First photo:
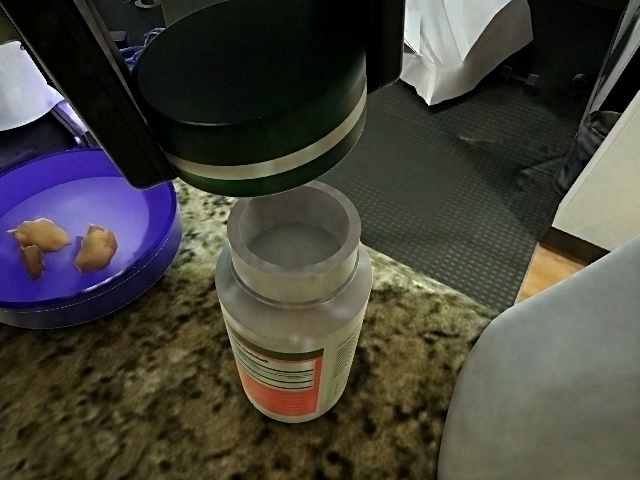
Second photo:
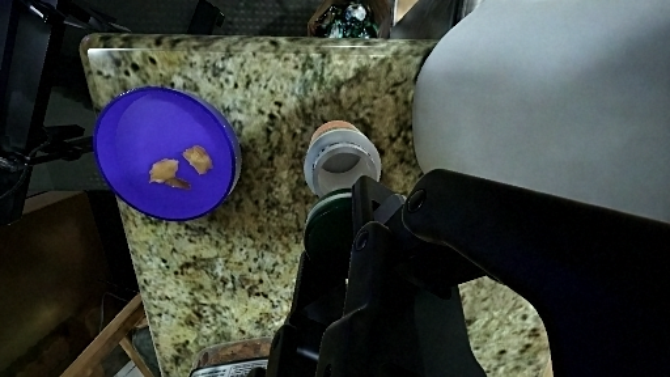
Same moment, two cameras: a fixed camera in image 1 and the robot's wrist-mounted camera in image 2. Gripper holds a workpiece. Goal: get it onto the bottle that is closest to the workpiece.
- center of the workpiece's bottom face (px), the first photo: (263, 118)
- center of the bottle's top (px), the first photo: (294, 222)
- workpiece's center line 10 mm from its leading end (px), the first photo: (249, 72)
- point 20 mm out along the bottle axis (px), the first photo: (294, 166)
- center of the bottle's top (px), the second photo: (345, 179)
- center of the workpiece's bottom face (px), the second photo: (350, 225)
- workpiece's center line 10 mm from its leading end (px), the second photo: (350, 240)
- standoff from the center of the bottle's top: 39.0 mm
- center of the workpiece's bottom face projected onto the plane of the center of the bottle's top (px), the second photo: (344, 196)
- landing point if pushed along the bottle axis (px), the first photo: (272, 246)
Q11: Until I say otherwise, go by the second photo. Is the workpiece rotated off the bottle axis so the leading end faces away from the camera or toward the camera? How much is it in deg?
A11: toward, 9°
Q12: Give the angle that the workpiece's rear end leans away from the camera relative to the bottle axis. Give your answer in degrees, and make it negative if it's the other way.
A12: 9
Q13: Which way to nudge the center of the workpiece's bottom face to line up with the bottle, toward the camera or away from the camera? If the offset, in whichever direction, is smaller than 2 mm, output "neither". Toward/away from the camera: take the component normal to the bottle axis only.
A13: toward
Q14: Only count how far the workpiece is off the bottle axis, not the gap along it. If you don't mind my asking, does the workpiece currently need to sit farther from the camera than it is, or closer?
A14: closer
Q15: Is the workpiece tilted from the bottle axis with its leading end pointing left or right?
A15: right
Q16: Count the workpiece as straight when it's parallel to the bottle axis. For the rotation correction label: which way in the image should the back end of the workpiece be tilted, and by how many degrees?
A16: Right, 7°
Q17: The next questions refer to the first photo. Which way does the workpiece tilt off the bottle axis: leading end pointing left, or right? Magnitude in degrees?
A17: right, 10°
